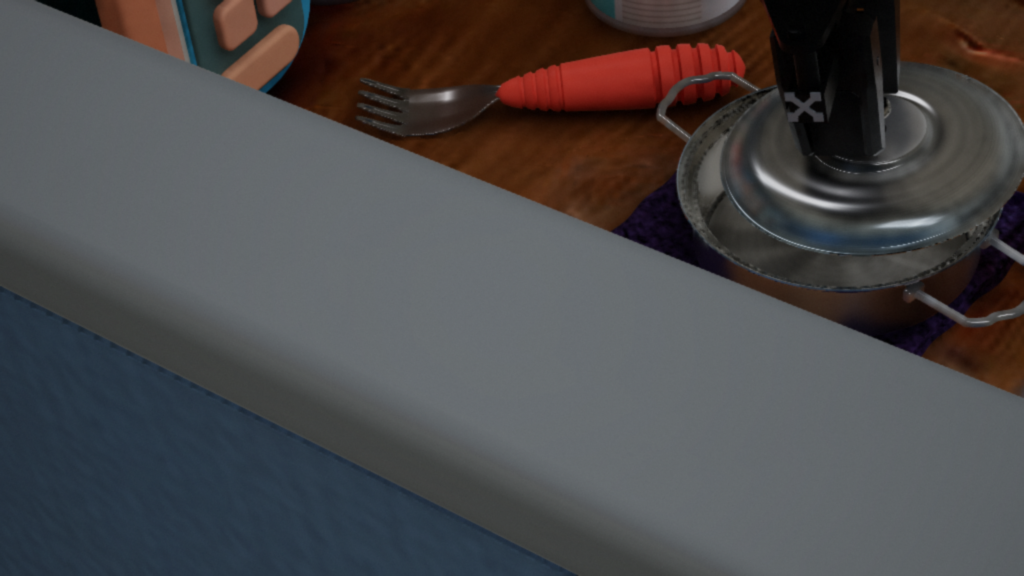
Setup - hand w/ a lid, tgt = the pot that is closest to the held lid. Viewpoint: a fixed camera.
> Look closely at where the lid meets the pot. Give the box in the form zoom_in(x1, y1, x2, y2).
zoom_in(484, 0, 1024, 540)
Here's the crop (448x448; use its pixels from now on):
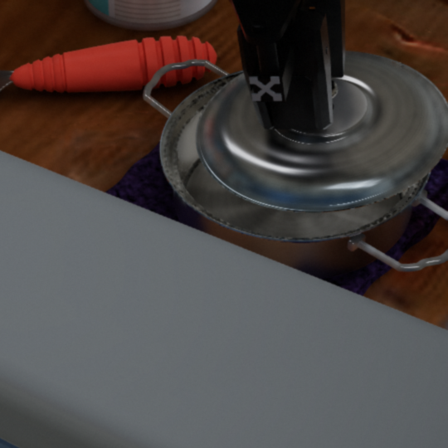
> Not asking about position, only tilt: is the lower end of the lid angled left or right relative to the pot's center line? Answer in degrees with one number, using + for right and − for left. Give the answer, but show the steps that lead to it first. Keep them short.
Lower end at (321, 128)
10 mm back along its center line: (320, 108)
If it were straight, that would be at (323, 108)
The difference has a component of 2.8 px left
At about 2.71 px/mm, that's 2.8 / 2.71 = 1.0 mm
Its back end leans asin(1.0 / 10) = 6° that way, so its lower end points right
Final answer: 6
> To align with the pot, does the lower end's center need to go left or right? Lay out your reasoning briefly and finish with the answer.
Lower end at (321, 128), pot at (295, 150)
Gap along the axis ≈ 11.4 mm
Pushed straight on, it lands at (320, 151)
Its miss has a component of 25.2 px right
Scale that way ≈ 2.64 px/mm
Offset = 25.2 / 2.64 = 9.5 mm
Final answer: Left
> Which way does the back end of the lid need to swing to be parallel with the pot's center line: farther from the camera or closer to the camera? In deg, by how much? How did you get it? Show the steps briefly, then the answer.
If it were straight, the lid would be seen about 50° from end-on
It's seen about 50° from end-on
Its back end leans 50 - 50 = 0°
Final answer: 0 degrees
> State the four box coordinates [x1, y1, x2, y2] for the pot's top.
[160, 67, 431, 243]
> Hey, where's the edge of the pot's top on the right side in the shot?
(433, 157)
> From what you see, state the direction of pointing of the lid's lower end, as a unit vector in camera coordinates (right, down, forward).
[0.18, 0.73, 0.67]
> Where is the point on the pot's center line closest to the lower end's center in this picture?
(296, 127)
